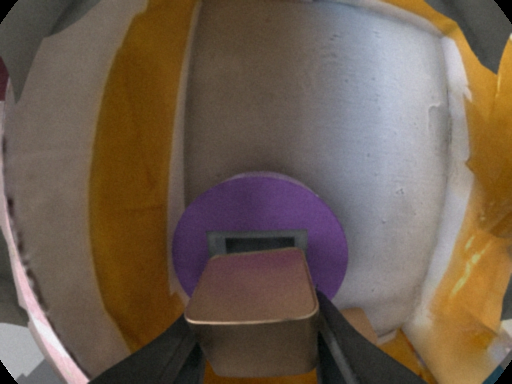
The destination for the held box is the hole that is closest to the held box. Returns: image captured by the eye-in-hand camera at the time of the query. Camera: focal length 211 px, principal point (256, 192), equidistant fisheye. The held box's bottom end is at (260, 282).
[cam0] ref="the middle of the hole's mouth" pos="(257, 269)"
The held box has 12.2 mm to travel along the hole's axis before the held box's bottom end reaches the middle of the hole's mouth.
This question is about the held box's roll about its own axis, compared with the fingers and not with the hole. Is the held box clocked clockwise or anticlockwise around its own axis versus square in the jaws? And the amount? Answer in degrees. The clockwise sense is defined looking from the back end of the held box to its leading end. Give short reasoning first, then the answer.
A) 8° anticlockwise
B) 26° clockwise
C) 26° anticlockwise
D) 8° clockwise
Across its leading end, its midline runs from (222, 284) to (300, 277)
Square in the fingers, that would run from (221, 280) to (300, 281)
So it's rolled about 8° anticlockwise
Answer: A

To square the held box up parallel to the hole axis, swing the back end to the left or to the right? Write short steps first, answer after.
Leading end at (260, 282)
30 mm back along its center line: (258, 324)
If it were straight, that would be at (256, 321)
The difference has a component of 2.0 px to the right
At about 2.42 px/mm, that's 2.0 / 2.42 = 0.8 mm
Its back end leans asin(0.8 / 30) = 2° that way, so its leading end points to the left
Answer: Left

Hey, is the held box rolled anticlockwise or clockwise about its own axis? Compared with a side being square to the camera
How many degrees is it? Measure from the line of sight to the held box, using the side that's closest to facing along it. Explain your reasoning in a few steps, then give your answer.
Across its leading end, its midline runs from (222, 284) to (300, 277)
Square to the camera, that would run from (221, 279) to (299, 282)
So it's rolled about 10° anticlockwise
Answer: Anticlockwise, 10°

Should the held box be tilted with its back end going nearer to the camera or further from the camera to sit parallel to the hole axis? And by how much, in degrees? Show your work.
If it were straight, the held box would be seen about 35° from end-on
It's seen about 39° from end-on
Its back end leans 39 - 35 = 4° further from the camera, so its leading end points nearer to the camera
Answer: Nearer, 4°

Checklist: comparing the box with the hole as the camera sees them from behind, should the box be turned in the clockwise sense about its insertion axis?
Yes
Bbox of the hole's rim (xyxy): [214, 236, 299, 295]
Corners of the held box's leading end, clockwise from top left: (213, 253), (297, 245), (301, 303), (230, 309)
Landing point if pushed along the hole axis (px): (261, 270)
